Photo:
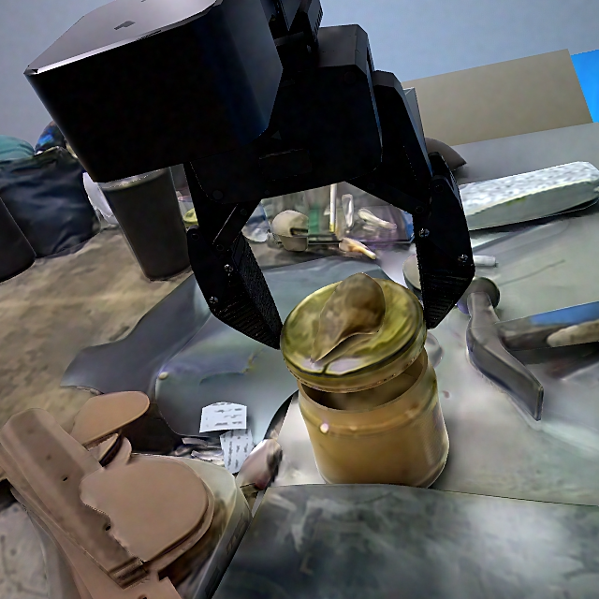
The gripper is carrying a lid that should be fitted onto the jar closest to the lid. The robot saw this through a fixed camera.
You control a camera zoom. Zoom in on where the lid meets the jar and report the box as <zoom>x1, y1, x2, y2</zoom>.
<zoom>220, 260, 440, 480</zoom>
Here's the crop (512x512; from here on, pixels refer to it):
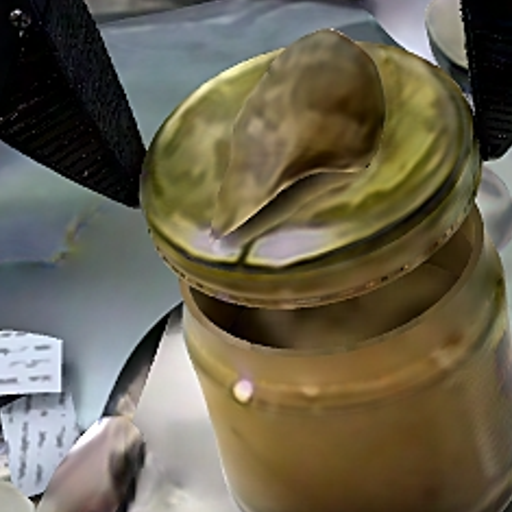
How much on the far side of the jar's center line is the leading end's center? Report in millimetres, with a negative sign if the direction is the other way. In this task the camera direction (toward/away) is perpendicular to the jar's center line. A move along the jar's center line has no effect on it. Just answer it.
+0.3
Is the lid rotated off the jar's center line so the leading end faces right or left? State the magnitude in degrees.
1.6° right
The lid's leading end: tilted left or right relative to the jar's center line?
Right
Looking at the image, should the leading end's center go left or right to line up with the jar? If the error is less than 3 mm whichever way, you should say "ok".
ok
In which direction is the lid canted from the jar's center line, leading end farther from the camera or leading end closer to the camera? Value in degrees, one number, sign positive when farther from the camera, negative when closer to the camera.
+7.0
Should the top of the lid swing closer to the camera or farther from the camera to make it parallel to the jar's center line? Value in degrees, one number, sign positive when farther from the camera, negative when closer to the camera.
+7.0
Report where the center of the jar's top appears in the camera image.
(327, 244)
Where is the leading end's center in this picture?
(310, 177)
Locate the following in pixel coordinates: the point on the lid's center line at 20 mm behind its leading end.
(292, 117)
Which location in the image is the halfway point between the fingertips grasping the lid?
(324, 211)
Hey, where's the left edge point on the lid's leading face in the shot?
(147, 221)
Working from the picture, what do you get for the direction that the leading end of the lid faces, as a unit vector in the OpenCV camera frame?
[0.27, 0.75, 0.60]
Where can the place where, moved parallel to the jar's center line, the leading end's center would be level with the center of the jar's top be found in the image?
(327, 243)
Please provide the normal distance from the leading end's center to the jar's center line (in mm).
0.3
